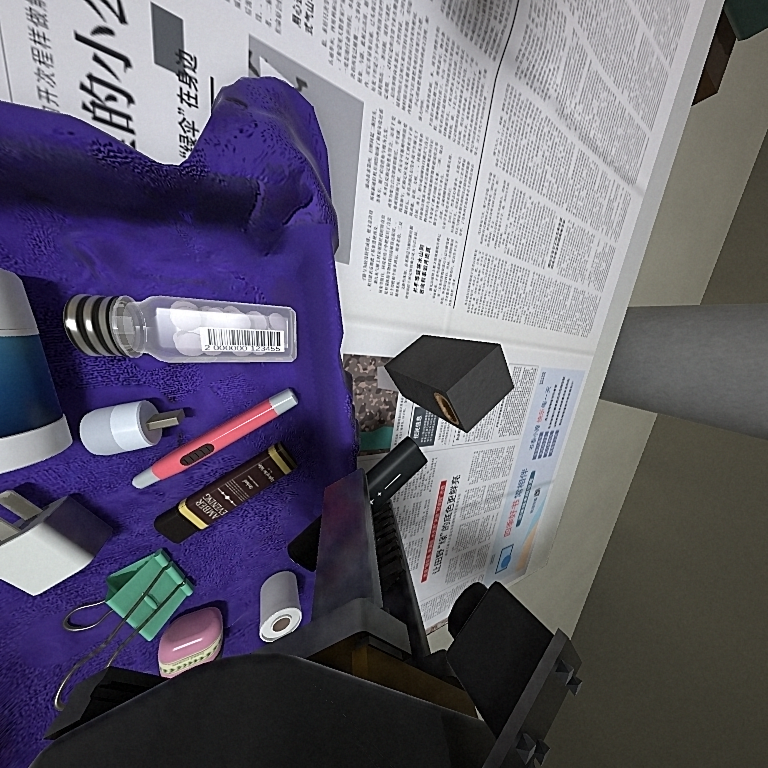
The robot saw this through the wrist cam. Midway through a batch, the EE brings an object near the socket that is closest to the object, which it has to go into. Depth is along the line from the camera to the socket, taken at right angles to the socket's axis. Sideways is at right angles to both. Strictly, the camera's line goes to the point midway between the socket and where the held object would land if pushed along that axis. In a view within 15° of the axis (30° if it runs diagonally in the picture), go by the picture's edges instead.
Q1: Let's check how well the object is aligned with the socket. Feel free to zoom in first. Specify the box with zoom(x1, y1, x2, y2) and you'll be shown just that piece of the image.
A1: zoom(320, 370, 490, 540)
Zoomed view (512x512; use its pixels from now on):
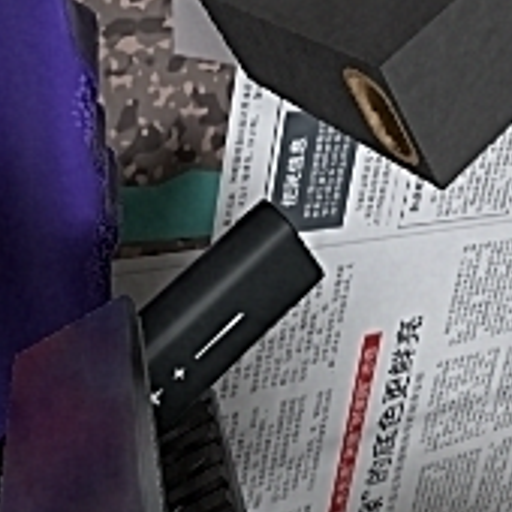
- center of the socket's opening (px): [380, 117]
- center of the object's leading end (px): [294, 236]
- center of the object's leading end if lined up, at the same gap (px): [273, 215]
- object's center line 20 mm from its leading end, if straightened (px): [216, 309]
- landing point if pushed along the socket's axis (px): [404, 134]
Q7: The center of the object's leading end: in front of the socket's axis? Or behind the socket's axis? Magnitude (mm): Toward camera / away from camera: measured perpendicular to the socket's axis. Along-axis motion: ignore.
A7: 2.8 mm in front
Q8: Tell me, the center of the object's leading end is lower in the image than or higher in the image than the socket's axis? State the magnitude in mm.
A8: 5.7 mm lower
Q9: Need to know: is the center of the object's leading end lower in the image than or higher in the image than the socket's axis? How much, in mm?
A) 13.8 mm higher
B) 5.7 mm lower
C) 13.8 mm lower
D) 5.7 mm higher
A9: B
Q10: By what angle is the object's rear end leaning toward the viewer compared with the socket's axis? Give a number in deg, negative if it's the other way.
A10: -0.3
